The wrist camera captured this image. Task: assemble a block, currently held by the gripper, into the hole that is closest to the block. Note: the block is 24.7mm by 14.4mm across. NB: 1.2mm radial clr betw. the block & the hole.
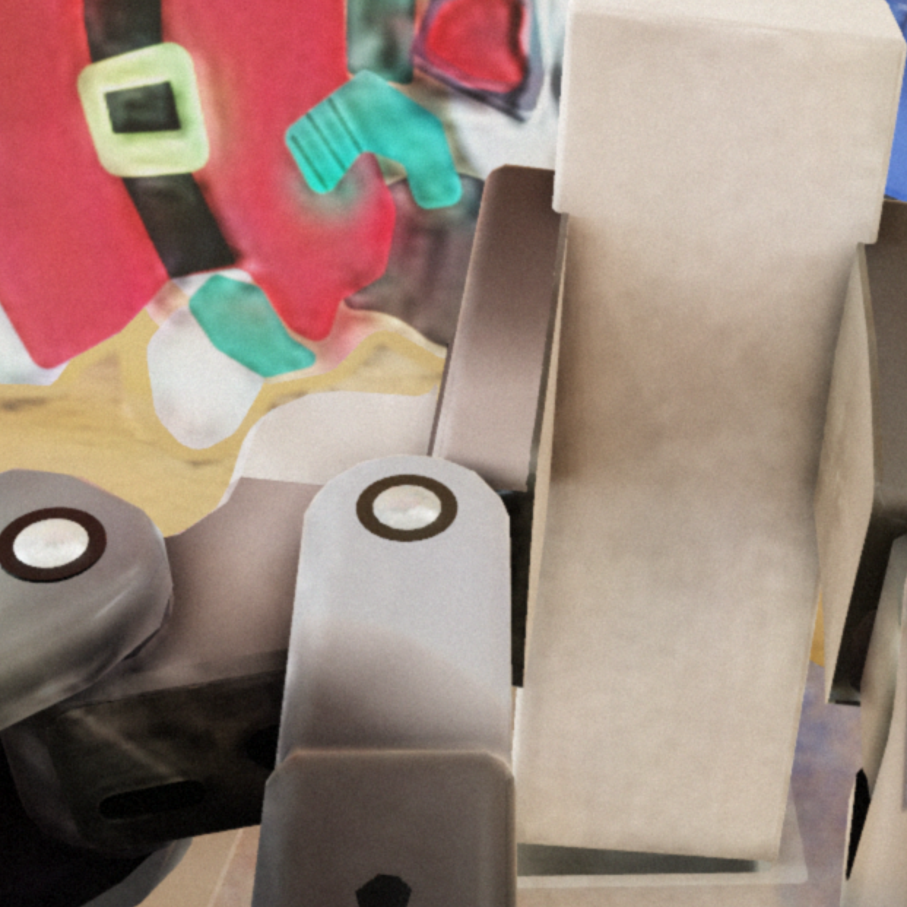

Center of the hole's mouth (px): (621, 828)
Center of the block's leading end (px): (643, 805)
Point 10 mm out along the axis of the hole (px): (621, 732)
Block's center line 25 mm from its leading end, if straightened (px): (643, 556)
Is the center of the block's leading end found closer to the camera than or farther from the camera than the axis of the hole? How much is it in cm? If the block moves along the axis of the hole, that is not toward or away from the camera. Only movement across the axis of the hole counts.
0.03 cm closer
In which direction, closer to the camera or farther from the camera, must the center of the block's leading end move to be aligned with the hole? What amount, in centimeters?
0.03 cm farther
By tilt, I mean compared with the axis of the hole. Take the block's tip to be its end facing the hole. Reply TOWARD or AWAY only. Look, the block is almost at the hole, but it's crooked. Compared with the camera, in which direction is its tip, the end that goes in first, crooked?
AWAY
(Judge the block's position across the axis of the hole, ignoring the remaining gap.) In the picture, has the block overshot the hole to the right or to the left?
It has overshot to the right.
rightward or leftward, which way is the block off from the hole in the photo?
rightward
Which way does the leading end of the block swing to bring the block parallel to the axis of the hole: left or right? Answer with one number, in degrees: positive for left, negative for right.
-5
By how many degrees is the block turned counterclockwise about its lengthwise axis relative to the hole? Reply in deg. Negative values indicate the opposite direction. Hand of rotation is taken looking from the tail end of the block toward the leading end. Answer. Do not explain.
-1
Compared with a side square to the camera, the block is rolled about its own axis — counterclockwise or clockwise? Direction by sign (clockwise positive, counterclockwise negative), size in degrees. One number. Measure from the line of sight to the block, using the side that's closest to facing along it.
-3
